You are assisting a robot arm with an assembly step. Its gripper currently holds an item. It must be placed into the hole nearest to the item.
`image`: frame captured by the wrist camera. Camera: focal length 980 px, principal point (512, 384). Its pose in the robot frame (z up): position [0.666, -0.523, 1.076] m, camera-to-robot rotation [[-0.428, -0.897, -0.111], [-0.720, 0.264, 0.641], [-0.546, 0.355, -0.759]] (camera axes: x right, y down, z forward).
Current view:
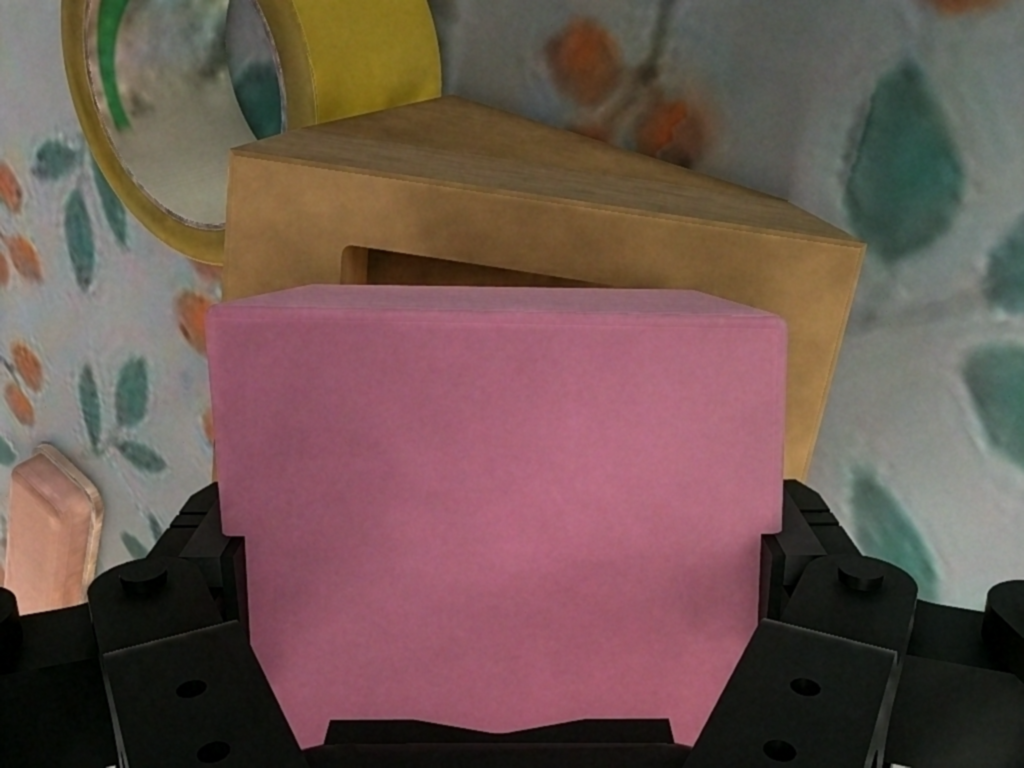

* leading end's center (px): (505, 473)
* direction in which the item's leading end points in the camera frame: [0.00, -0.17, 0.99]
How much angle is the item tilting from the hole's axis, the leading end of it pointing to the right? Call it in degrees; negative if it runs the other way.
-0.3
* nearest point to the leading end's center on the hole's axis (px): (508, 478)
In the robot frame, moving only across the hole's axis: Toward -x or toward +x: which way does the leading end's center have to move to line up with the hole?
-x
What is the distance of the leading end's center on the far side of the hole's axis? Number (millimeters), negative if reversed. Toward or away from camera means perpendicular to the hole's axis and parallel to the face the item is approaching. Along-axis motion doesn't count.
-1.1
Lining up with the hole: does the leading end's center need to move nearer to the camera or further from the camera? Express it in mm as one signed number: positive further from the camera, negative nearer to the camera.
+1.1
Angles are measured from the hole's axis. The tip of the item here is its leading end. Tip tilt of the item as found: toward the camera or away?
As found, the tip is tilted 8.7° away from the camera.
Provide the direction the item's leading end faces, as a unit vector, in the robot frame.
[0.04, 0.59, -0.81]
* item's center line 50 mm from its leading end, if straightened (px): (498, 618)
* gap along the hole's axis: 16.2 mm
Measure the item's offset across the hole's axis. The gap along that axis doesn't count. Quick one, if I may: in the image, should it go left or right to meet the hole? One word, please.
right
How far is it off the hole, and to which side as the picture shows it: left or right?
0.7 mm to the left
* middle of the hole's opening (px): (509, 446)
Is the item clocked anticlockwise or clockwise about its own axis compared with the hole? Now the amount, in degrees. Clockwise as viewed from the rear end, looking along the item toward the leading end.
anticlockwise, 7.8°
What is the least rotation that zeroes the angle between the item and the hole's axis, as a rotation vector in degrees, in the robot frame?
[-4, -6, -5]
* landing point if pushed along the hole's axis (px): (506, 441)
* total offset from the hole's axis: 1.3 mm
